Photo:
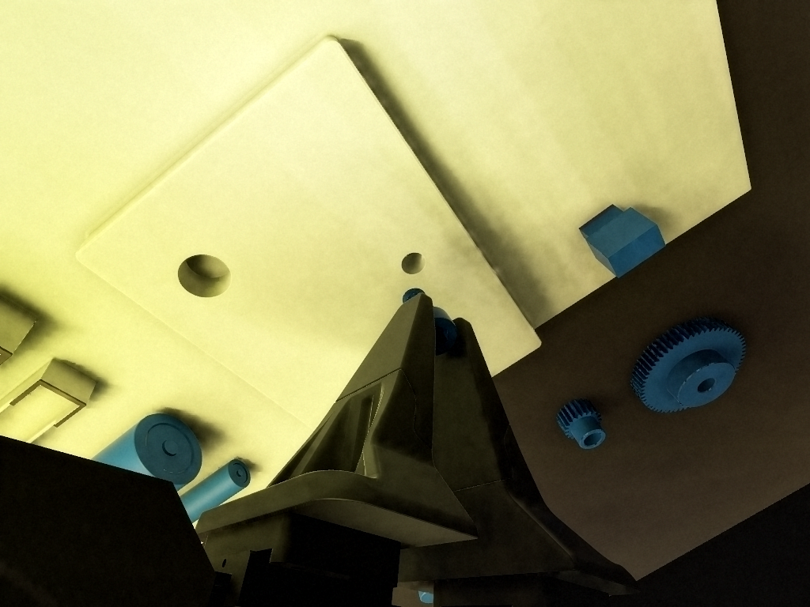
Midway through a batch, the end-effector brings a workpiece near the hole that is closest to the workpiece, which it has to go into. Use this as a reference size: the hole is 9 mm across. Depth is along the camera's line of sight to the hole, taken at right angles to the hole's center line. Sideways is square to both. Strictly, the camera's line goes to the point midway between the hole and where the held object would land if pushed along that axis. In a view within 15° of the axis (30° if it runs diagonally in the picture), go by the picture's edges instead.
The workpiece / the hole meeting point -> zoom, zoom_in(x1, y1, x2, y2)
zoom_in(360, 240, 460, 340)
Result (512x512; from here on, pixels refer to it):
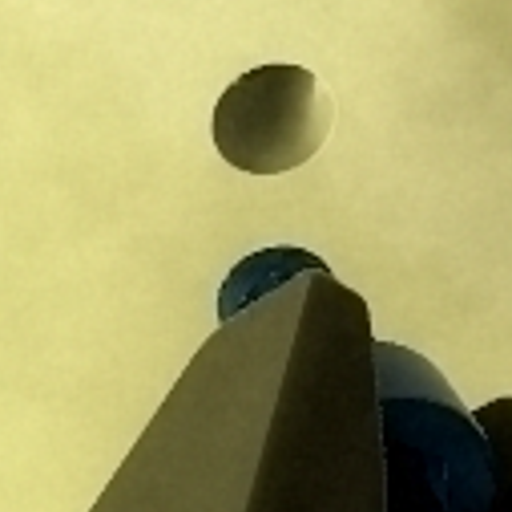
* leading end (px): x=275, y=298
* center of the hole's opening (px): x=273, y=120
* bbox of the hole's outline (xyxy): [213, 65, 333, 174]
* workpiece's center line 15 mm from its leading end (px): x=332, y=396
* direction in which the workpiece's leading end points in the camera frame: [-0.22, -0.41, 0.88]
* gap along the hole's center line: 18 mm
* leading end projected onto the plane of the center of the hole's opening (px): x=221, y=167
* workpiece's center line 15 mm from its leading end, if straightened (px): x=329, y=428
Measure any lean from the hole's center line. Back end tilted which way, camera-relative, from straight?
Toward the camera.
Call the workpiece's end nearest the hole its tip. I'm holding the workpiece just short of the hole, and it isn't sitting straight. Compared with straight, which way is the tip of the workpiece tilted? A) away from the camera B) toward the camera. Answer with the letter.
A
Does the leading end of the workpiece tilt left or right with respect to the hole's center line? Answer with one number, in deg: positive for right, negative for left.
-4
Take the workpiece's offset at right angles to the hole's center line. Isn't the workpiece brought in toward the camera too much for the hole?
No
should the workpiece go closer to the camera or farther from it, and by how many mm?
closer to the camera, 2 mm
